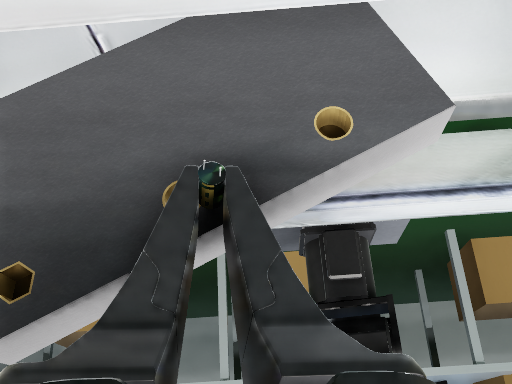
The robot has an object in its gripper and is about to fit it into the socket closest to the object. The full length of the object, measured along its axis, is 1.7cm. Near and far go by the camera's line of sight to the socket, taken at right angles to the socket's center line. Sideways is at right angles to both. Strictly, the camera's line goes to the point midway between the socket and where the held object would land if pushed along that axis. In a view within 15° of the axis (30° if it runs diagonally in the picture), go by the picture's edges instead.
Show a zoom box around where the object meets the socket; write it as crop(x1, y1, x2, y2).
crop(140, 120, 280, 260)
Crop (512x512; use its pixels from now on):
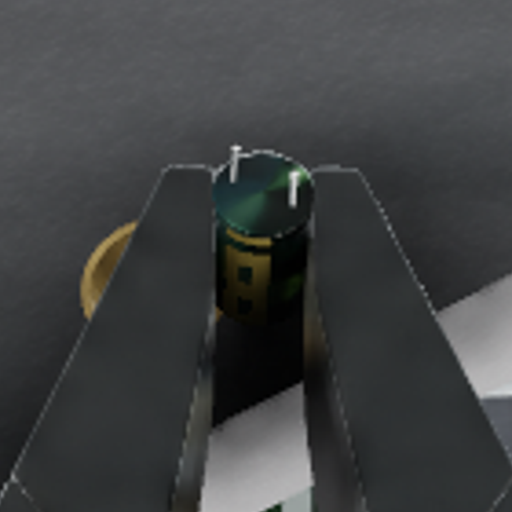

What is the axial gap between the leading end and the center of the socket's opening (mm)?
4.2

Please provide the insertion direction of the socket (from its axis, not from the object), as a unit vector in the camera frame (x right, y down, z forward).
[0.05, 0.42, 0.91]

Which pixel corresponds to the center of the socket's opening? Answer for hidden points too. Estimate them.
(155, 287)

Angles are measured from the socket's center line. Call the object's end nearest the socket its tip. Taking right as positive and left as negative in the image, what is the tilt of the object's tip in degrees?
-11°

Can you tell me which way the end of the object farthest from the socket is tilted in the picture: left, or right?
Right

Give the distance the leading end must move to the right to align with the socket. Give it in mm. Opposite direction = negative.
-8.1

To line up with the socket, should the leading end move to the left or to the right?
left

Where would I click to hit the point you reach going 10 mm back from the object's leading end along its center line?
(262, 216)

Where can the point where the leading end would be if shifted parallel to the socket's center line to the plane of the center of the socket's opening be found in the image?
(264, 307)

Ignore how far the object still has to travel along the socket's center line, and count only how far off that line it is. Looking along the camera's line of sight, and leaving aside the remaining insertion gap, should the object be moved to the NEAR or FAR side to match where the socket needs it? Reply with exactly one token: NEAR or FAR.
FAR

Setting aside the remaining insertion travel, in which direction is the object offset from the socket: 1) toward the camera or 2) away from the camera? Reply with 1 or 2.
1

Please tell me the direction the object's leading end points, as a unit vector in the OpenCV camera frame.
[-0.10, 0.57, 0.82]

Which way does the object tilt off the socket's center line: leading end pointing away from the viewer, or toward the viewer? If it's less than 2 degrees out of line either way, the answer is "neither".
toward

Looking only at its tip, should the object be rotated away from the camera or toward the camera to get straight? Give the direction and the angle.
Away from the camera, 7°
